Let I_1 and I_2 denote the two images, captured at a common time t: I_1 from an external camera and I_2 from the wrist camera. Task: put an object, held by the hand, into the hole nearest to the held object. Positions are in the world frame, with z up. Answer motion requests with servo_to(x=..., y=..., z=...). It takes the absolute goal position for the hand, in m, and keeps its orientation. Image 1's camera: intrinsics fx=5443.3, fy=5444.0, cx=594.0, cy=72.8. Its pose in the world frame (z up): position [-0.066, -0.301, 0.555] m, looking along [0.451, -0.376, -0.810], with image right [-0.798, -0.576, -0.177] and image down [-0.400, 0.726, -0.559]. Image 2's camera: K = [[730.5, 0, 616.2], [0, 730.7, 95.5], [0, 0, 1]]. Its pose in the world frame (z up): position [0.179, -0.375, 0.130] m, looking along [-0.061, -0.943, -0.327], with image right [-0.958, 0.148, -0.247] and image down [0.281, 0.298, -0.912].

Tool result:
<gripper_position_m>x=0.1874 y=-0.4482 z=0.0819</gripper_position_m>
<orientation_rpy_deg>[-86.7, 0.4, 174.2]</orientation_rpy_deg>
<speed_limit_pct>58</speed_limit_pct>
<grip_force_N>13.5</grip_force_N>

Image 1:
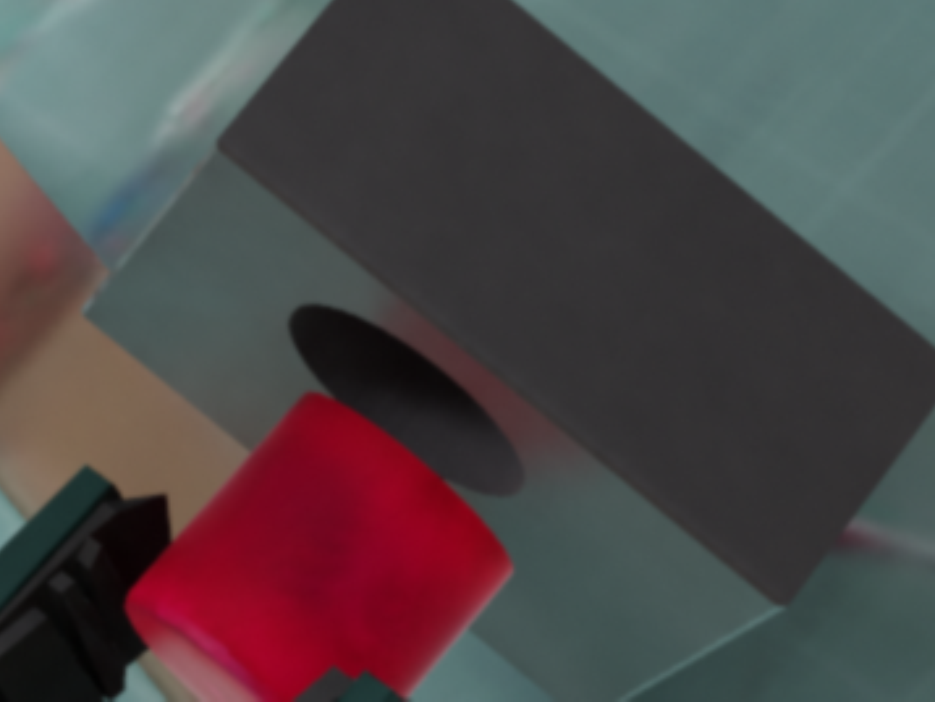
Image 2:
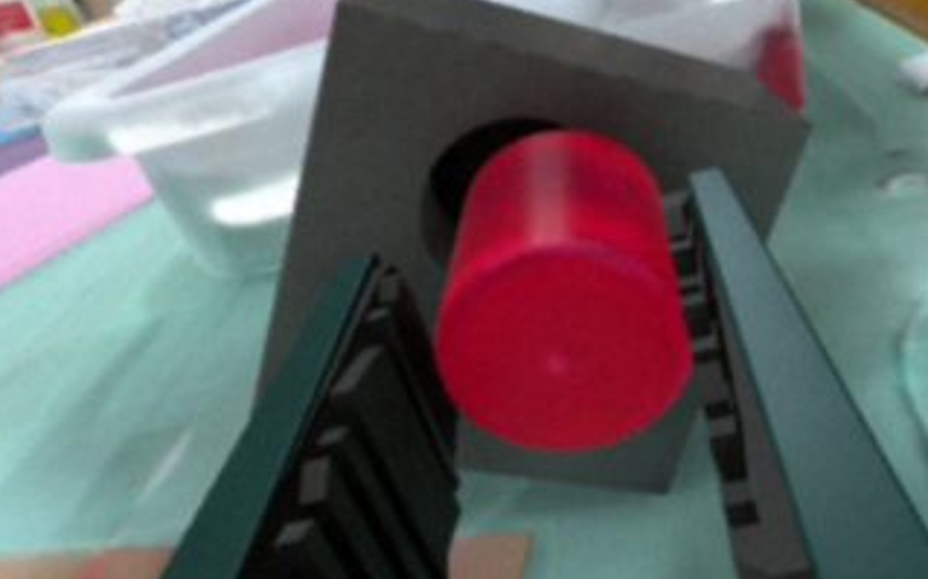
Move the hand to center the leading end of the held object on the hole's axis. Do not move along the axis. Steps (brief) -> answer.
Now at x=0.1874 y=-0.4482 z=0.0819
Move by x=0.0066 y=0.0000 z=-0.0008
x: 0.1874 + 0.0066 = 0.1940
y: -0.4482 + 0.0000 = -0.4482
z: 0.0819 - 0.0008 = 0.0811
=> servo_to(x=0.1940, y=-0.4482, z=0.0811)

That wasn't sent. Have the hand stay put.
servo_to(x=0.1874, y=-0.4482, z=0.0819)
